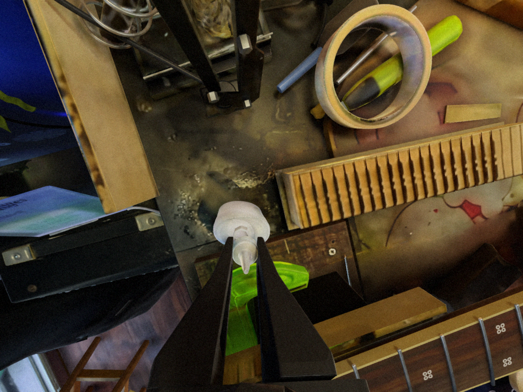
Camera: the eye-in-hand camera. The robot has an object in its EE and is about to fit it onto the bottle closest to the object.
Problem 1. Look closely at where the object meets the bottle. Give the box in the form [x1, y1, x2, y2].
[190, 190, 290, 290]
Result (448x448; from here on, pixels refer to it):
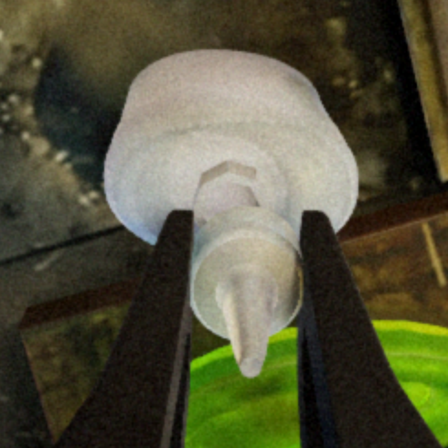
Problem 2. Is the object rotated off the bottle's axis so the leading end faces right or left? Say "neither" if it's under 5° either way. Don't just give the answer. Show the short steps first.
Leading end at [245, 260]
30 mm back along its center line: [249, 347]
If it were straight, that would be at [253, 350]
The difference has a component of 3.2 px left
At about 8.57 px/mm, that's 3.2 / 8.57 = 0.4 mm
Its rear end leans asin(0.4 / 30) = 1° that way, so its leading end points right
=> neither
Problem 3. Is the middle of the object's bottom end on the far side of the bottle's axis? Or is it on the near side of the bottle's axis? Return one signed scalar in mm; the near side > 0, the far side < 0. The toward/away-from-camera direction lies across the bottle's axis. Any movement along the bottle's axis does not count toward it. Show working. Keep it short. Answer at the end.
Leading end at [245, 260], bottle at [231, 210]
Gap along the axis ≈ 15.1 mm
Pushed straight on, it lands at [243, 227]
Its miss has a component of 18.0 px to the far side
Scale that way ≈ 6.04 px/mm
Offset = 18.0 / 6.04 = 3.0 mm
=> -3.0
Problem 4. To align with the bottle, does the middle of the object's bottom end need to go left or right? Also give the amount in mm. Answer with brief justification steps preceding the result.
Leading end at [245, 260], bottle at [231, 210]
Gap along the axis ≈ 15.1 mm
Pushed straight on, it lands at [243, 227]
Its miss has a component of 10.5 px right
Scale that way ≈ 6.27 px/mm
Offset = 10.5 / 6.27 = 1.7 mm
=> Left, 1.7 mm
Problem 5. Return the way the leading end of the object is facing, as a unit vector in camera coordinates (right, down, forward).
[-0.09, -0.12, 0.99]
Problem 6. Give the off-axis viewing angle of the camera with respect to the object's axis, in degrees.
19°
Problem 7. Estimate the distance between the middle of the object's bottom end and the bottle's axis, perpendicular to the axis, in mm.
3.4 mm
